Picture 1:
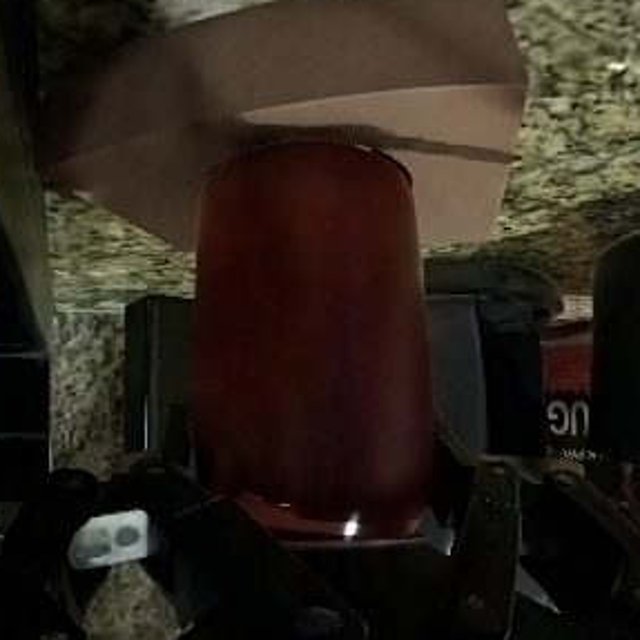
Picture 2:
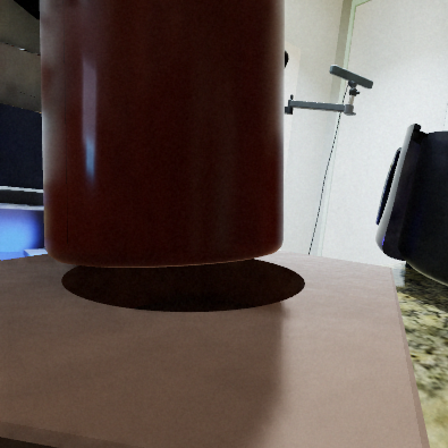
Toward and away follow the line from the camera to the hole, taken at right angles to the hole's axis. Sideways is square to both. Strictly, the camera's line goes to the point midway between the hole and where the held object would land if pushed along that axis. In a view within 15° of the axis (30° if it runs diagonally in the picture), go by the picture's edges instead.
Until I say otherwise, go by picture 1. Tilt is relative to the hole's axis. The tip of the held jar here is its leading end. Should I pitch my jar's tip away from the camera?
No.
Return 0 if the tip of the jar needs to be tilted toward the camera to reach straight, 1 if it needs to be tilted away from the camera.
0
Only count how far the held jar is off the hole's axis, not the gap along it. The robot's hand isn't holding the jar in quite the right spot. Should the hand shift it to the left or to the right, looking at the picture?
It should shift it to the right.
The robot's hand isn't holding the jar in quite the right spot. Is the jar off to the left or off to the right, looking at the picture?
It's off to the left.
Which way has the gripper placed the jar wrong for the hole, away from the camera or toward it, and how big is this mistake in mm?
Toward the camera, 8.6 mm.
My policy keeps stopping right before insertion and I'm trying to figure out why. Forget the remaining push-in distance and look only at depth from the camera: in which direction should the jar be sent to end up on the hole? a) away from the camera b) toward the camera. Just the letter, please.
a
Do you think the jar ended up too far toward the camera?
Yes
